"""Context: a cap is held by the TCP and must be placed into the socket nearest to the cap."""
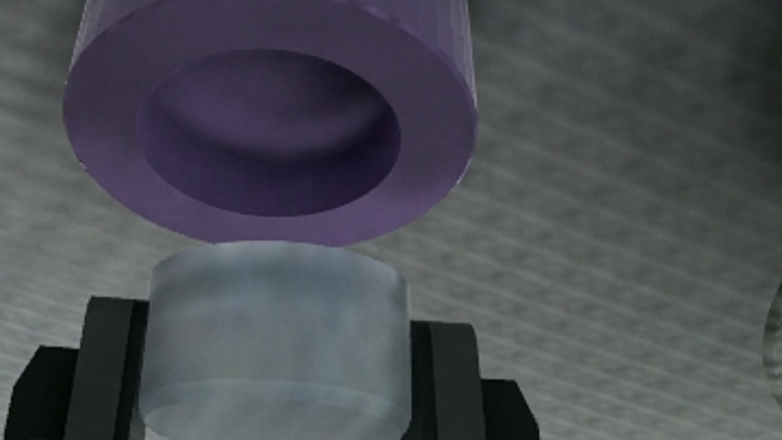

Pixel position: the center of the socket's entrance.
(267, 141)
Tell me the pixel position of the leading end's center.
(278, 290)
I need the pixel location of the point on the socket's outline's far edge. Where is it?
(263, 216)
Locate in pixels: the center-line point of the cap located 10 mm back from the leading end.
(274, 372)
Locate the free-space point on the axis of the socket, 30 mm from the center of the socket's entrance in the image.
(251, 346)
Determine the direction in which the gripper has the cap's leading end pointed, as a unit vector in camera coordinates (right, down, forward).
[0.06, -0.88, 0.47]
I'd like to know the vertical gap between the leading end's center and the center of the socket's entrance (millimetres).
21
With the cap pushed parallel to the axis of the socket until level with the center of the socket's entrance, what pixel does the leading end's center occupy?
(286, 151)
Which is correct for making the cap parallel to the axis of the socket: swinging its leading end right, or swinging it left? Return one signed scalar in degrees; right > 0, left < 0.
1.1
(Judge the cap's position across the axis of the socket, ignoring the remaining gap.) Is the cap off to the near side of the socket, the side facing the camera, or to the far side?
far
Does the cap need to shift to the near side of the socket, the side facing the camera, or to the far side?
near
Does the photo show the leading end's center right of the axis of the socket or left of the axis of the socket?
Right
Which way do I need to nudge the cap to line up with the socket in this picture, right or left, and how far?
Left, 3 mm
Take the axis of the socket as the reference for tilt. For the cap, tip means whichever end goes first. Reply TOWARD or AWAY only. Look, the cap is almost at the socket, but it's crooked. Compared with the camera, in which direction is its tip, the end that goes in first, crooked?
TOWARD
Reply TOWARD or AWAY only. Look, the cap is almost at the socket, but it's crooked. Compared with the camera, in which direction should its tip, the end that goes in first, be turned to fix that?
AWAY
